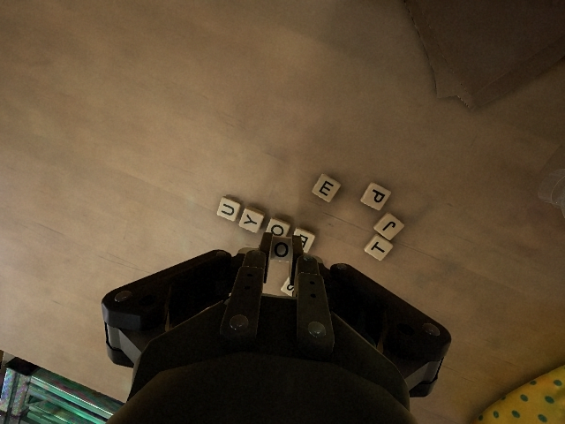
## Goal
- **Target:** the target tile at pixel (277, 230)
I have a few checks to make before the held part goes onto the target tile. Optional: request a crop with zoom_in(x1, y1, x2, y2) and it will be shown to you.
zoom_in(210, 190, 310, 290)
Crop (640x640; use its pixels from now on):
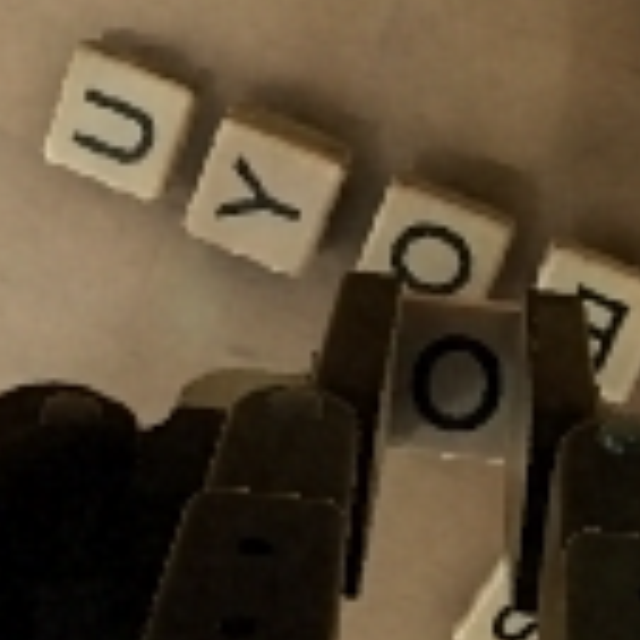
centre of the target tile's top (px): (429, 262)
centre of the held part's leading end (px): (456, 372)
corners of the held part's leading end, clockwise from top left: (387, 288), (542, 305), (525, 456), (372, 438)
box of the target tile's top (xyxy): [344, 177, 516, 344]
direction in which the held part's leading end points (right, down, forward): [0.05, -0.11, 0.99]
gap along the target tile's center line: 31.0 mm
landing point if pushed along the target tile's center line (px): (481, 284)
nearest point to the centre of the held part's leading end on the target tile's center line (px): (396, 346)

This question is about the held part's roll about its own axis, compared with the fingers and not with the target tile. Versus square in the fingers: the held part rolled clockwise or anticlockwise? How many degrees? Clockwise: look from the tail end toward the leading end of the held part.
1° anticlockwise

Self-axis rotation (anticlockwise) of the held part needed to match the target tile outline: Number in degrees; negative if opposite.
-16

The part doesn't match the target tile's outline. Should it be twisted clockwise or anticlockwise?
clockwise

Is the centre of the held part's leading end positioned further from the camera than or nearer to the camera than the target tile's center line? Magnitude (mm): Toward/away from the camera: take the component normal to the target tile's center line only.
0.7 mm further

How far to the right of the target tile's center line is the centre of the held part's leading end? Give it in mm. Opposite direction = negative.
+7.9

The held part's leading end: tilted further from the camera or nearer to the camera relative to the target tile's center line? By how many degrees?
Unclear from this view: probably between 1° nearer and 27° further. I'd look again from closer, or from another side.
